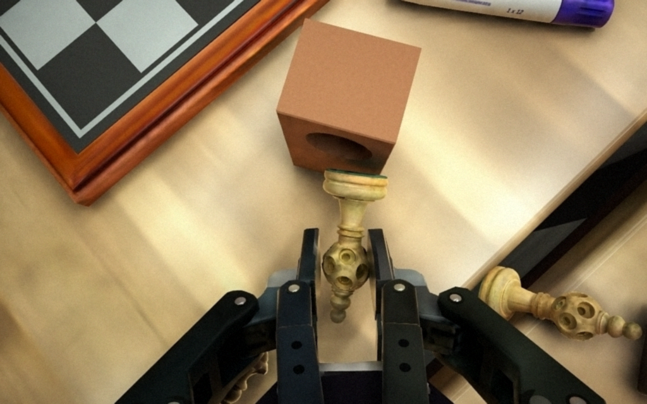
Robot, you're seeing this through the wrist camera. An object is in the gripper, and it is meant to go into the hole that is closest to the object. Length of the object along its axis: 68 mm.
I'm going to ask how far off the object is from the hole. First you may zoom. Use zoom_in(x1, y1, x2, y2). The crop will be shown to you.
zoom_in(210, 90, 520, 400)
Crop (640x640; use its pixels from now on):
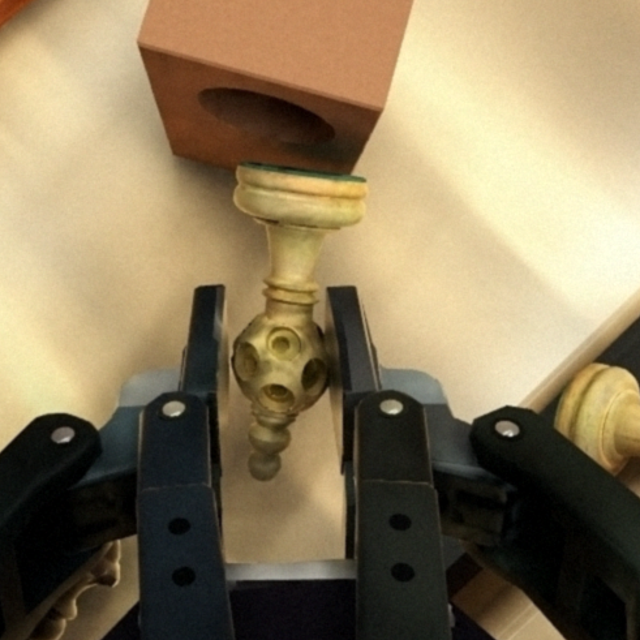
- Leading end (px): [303, 169]
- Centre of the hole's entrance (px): [265, 117]
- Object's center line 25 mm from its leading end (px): [288, 286]
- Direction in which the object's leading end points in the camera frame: [0.12, -0.99, -0.09]
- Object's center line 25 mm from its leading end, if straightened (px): [271, 283]
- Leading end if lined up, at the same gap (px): [257, 141]
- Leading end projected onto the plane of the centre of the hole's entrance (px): [309, 145]
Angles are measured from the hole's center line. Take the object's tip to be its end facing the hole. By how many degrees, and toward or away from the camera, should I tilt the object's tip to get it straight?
14 degrees, away from the camera.
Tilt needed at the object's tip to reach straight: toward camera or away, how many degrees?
Away, 14°
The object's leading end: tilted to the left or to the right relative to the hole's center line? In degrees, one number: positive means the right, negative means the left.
-9
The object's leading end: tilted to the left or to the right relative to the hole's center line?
Left
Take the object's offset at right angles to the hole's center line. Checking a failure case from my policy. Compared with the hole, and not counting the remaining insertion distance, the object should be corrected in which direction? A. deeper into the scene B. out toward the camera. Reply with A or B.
B
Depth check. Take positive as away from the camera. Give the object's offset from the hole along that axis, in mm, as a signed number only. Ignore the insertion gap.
+11.8
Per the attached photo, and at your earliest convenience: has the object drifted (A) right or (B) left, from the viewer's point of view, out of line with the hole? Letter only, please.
A
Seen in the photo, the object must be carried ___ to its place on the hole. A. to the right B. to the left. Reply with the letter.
B
